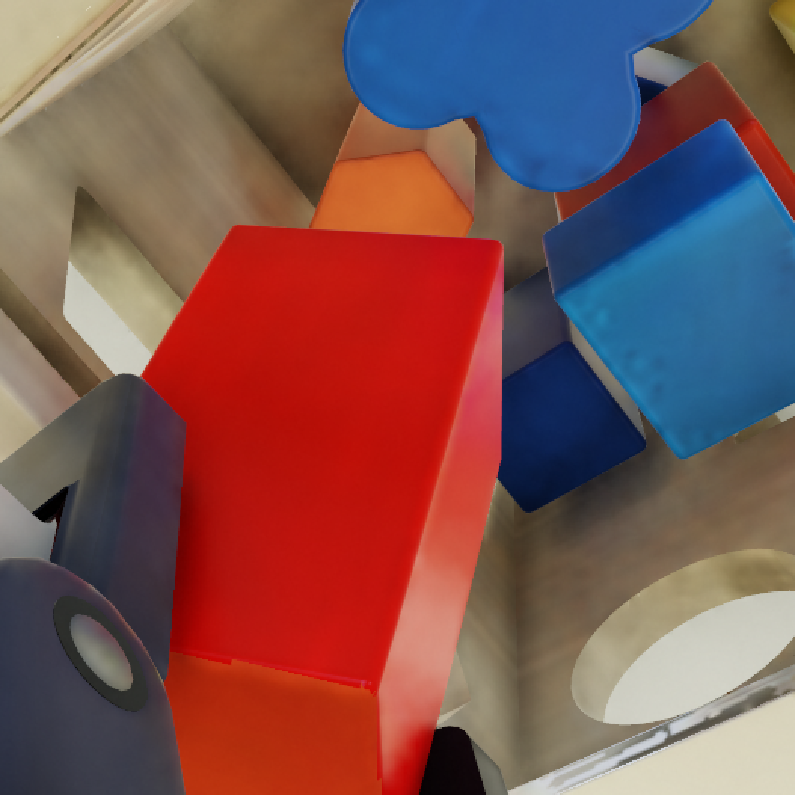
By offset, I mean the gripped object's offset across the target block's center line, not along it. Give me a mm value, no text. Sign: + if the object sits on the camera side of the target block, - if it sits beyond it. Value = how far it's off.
9
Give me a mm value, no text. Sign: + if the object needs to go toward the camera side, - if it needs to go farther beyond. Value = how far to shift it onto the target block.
-9
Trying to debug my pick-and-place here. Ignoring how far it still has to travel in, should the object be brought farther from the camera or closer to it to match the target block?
Farther
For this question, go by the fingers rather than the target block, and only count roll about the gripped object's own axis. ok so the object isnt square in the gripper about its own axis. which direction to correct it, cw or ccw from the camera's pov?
ccw
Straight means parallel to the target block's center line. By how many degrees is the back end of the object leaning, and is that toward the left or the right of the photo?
7°, toward the left.
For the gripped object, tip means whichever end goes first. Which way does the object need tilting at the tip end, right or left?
Left
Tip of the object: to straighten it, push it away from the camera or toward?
Away
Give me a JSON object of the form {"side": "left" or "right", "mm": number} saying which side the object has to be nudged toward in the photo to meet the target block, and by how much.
{"side": "left", "mm": 1}
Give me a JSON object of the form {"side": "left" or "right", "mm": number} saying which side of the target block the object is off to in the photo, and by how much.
{"side": "right", "mm": 1}
